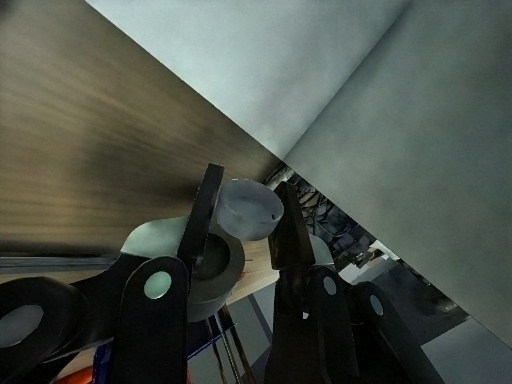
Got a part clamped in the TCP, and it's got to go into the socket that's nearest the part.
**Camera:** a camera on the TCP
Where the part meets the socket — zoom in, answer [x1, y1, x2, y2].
[120, 190, 290, 360]
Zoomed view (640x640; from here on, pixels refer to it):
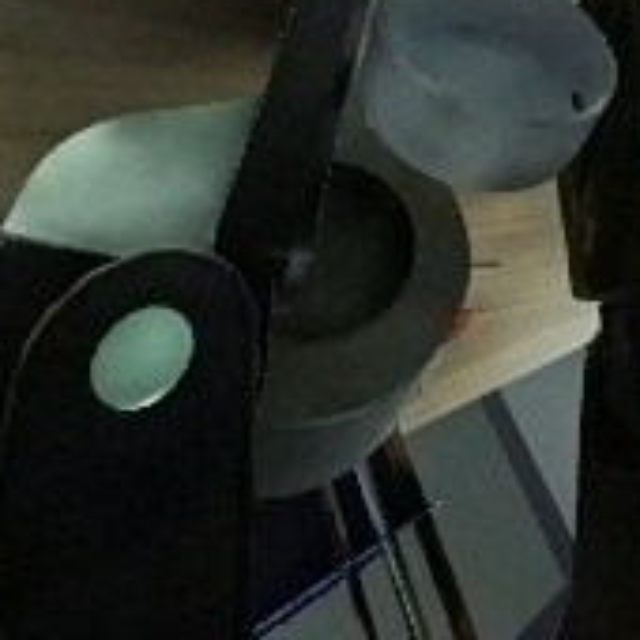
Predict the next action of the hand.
Move the part 13 mm to the left and 2 mm toward the viewer. Then slide it straight in.
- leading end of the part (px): (472,99)
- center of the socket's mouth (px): (320,238)
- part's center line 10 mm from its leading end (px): (498,38)
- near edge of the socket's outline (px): (278,338)
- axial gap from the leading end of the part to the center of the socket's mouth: 34 mm
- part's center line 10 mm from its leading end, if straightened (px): (498,38)
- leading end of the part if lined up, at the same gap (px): (365,76)
